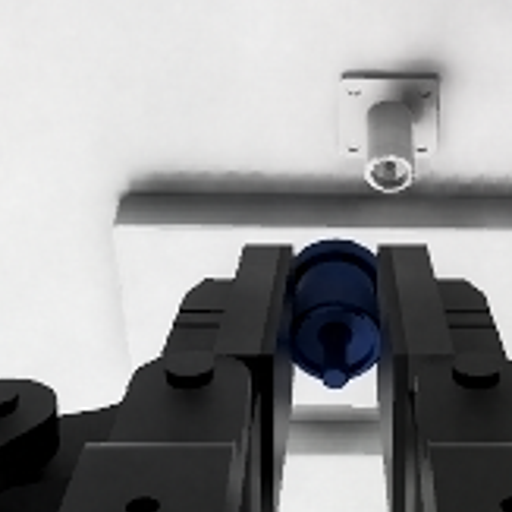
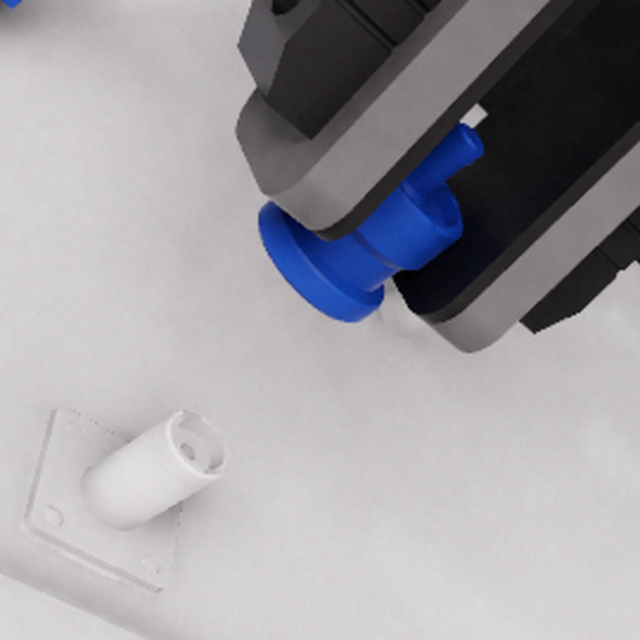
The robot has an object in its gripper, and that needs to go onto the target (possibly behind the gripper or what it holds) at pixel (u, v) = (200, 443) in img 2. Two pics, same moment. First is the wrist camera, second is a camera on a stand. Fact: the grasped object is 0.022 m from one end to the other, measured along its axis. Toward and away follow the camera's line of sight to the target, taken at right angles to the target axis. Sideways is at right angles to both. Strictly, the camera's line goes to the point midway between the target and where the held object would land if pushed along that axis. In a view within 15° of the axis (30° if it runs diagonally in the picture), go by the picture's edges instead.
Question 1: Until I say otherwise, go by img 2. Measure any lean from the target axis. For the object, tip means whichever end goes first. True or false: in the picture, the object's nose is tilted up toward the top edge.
False

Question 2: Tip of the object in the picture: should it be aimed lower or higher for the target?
higher

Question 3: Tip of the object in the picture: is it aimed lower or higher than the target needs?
lower

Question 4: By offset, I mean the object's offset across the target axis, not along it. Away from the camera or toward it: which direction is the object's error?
Toward the camera.

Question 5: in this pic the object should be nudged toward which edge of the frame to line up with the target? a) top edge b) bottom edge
b

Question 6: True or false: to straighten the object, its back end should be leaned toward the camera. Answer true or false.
true

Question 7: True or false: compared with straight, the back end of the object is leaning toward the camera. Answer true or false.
false
